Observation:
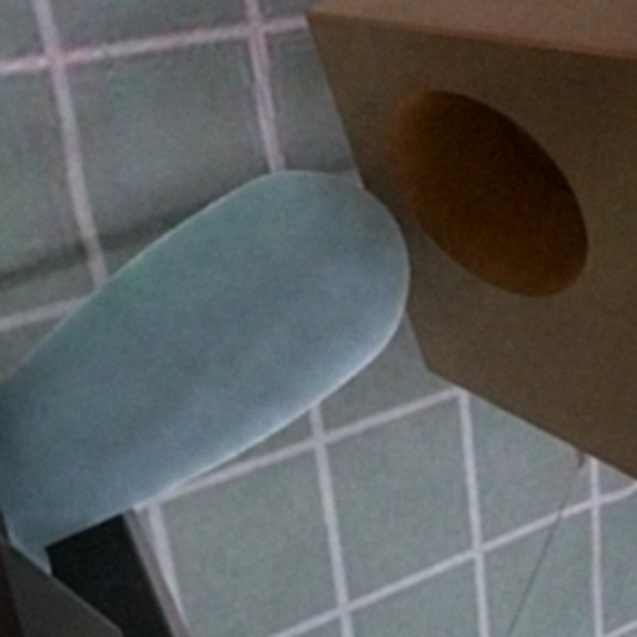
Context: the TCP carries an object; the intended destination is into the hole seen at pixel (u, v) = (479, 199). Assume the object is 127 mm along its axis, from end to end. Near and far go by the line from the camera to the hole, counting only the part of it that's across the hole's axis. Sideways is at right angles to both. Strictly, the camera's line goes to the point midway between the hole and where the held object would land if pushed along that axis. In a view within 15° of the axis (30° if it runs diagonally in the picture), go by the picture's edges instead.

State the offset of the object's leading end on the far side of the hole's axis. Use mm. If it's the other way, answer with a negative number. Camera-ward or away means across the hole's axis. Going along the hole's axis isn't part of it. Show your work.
Leading end at (384,218), hole at (479,199)
Gap along the axis ≈ 1.6 mm
Pushed straight in, it lands at (391,212)
Its miss has a component of 75.7 px to the far side
Scale that way ≈ 3.72 px/mm
Offset = 75.7 / 3.72 = 20.3 mm
=> 20.3

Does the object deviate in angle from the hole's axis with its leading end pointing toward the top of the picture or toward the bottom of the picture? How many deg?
4 degrees down

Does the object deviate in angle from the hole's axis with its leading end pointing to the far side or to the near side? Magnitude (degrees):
6 degrees to the near side
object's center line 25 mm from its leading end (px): (247,314)
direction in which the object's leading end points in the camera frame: [0.76, -0.53, 0.37]
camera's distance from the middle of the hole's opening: 10.9 cm
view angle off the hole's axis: 56 degrees
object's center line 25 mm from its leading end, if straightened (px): (257,320)
